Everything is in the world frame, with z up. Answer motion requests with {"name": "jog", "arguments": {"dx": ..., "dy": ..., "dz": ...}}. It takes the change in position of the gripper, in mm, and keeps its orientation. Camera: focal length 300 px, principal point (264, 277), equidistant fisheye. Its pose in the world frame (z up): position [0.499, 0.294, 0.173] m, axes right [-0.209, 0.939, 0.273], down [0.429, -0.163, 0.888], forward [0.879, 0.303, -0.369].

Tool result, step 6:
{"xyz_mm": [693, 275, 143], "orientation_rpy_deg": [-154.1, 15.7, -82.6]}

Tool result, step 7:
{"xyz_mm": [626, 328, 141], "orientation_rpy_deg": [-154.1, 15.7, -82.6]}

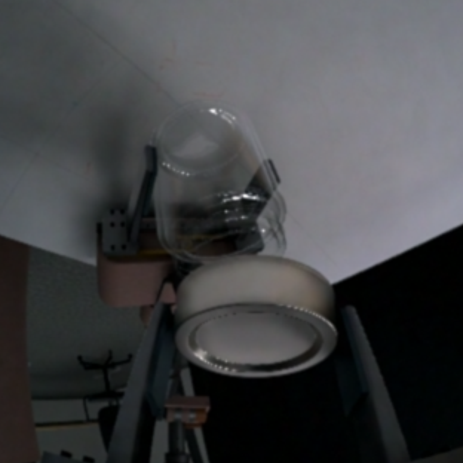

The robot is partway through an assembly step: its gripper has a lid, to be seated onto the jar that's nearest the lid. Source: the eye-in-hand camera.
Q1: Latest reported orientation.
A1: [-154.1, 15.7, -82.6]
